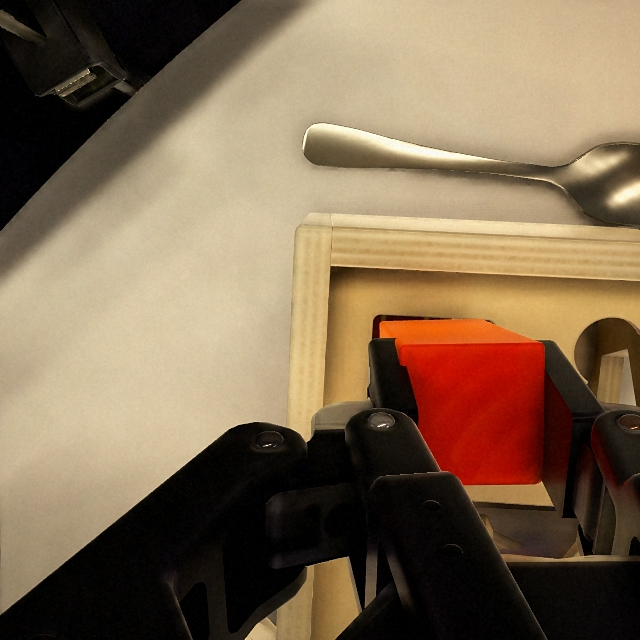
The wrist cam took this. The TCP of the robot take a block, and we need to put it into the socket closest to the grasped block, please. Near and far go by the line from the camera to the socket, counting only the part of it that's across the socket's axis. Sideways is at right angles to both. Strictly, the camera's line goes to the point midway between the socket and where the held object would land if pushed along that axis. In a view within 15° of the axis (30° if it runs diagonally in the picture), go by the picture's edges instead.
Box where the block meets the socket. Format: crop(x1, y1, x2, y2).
crop(260, 220, 560, 520)
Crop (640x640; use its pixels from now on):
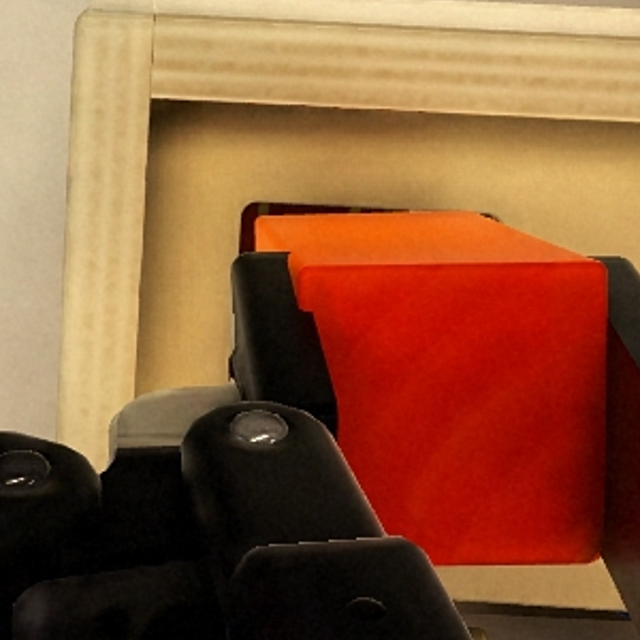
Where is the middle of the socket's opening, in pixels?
[362, 335]
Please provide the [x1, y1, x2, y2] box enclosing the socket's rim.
[225, 200, 503, 466]
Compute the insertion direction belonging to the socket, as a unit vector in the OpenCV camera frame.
[0.01, -0.16, 0.99]
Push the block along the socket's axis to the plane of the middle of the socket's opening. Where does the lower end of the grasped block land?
[360, 311]
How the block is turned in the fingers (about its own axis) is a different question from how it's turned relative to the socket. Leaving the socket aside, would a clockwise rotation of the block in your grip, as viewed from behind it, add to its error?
No
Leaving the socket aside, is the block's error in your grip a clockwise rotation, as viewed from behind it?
No
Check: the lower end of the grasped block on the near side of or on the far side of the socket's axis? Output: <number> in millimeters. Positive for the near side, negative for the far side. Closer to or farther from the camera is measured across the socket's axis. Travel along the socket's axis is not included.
3
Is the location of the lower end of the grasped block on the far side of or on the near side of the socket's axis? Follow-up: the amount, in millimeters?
Near side, 3 mm
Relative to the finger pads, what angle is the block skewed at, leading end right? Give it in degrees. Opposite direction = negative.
0
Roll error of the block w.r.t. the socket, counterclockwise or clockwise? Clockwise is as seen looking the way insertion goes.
Counterclockwise
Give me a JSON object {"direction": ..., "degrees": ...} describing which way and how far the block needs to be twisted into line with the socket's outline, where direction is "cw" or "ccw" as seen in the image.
{"direction": "cw", "degrees": 5}
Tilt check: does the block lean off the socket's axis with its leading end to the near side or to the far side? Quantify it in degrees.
Far side, 4 deg
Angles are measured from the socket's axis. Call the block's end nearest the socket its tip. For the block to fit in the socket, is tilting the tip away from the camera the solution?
No
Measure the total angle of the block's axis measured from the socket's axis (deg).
5 deg
